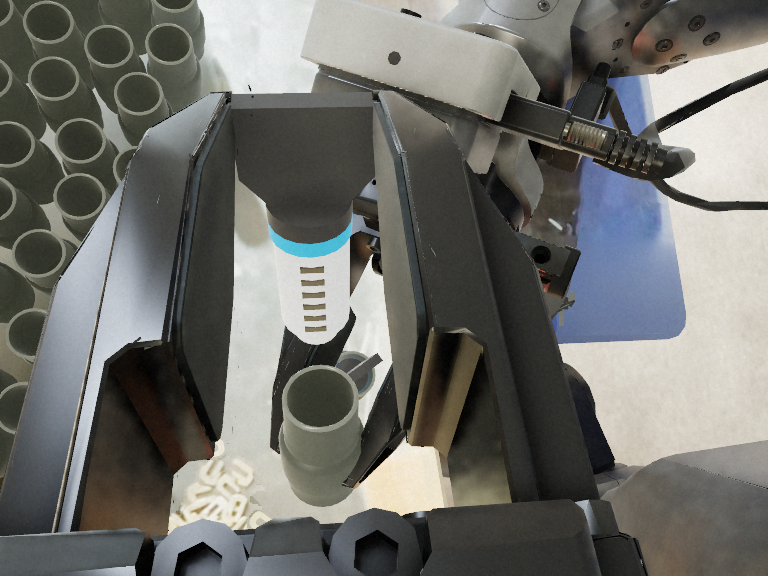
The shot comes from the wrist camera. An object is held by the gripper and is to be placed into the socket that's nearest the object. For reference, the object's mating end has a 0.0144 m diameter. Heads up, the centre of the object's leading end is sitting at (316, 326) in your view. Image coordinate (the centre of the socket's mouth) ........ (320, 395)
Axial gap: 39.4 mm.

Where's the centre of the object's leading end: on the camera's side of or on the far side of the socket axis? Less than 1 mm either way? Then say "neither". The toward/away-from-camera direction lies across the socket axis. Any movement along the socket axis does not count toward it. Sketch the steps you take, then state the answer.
Leading end at (316, 326), socket at (320, 395)
Gap along the axis ≈ 39.4 mm
Pushed straight in, it lands at (321, 414)
Its miss has a component of 18.4 px towards the camera
Scale that way ≈ 3.25 px/mm
Offset = 18.4 / 3.25 = 5.7 mm
=> Camera's side
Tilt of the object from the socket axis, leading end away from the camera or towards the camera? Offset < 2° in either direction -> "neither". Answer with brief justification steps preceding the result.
Leading end at (316, 326)
50 mm back along its center line: (305, 142)
If it were straight, that would be at (307, 144)
The difference has a component of 2.0 px away from the camera
At about 3.81 px/mm, that's 2.0 / 3.81 = 0.5 mm
Its rear end leans asin(0.5 / 50) = 1° that way, so its leading end points towards the camera
=> neither
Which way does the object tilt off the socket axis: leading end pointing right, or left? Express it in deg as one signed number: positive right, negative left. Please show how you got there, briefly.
Leading end at (316, 326)
50 mm back along its center line: (305, 142)
If it were straight, that would be at (307, 144)
The difference has a component of 1.3 px left
At about 6.12 px/mm, that's 1.3 / 6.12 = 0.2 mm
Its rear end leans asin(0.2 / 50) = 0° that way
=> 0
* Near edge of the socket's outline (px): (322, 426)
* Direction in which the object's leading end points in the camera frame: [-0.04, 0.65, 0.76]
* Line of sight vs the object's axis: 37°
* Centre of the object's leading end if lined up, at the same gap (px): (315, 306)
